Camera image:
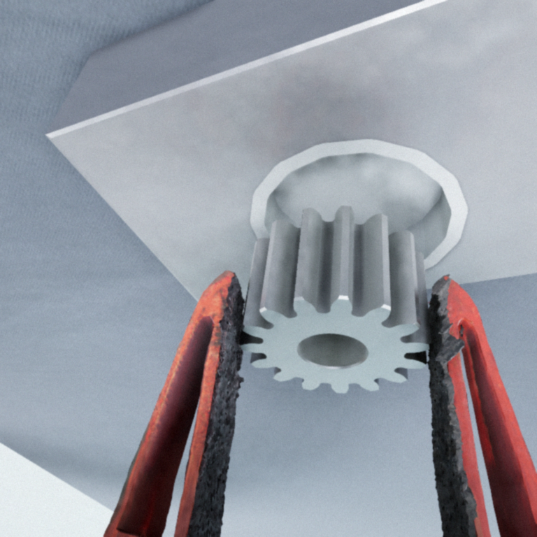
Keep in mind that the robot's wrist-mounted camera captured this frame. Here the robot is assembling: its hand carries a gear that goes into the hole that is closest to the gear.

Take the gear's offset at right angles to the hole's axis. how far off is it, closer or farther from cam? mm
farther, 1.4 mm

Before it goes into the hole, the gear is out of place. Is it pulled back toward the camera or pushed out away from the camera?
Pushed out
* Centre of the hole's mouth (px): (354, 224)
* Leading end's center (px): (336, 264)
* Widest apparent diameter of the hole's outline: 187 px
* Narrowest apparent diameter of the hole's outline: 125 px
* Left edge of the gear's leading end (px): (253, 262)
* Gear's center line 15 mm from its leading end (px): (334, 313)
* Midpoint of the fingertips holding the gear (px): (333, 291)
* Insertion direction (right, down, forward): [0.11, -0.79, 0.60]
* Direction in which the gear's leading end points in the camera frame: [0.11, -0.78, 0.61]
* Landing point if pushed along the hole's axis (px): (337, 227)
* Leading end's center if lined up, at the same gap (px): (354, 261)
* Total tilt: 0.7°
